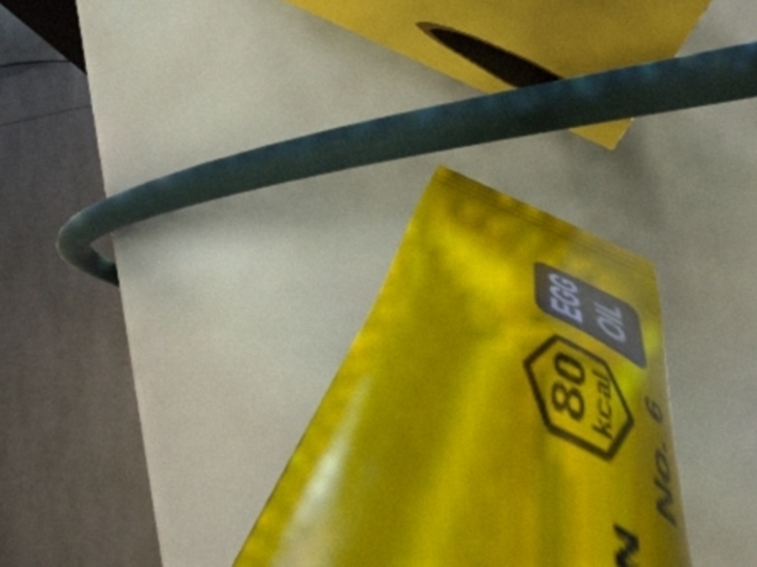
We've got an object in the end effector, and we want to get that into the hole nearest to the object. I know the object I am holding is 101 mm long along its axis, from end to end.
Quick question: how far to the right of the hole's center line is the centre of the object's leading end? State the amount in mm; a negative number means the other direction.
11.0
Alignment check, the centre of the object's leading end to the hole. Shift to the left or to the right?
left
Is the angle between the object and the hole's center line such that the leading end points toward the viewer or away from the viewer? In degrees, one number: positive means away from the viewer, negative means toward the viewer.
10.2
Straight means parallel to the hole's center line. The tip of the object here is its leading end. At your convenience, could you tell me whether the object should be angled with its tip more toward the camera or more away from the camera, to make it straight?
Toward
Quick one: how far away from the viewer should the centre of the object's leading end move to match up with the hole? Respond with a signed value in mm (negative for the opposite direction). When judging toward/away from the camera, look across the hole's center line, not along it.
-1.0
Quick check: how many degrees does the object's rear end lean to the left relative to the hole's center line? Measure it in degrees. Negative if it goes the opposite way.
-0.1
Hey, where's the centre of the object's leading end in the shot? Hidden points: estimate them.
[547, 214]
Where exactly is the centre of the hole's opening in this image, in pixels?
[511, 69]
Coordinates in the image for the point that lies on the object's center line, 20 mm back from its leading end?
[530, 325]
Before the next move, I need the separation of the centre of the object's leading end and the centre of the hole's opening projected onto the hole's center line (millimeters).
32.6 mm
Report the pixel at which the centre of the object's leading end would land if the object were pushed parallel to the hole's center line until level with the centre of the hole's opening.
[571, 92]
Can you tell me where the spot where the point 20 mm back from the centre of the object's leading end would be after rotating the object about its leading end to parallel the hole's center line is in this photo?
[520, 350]
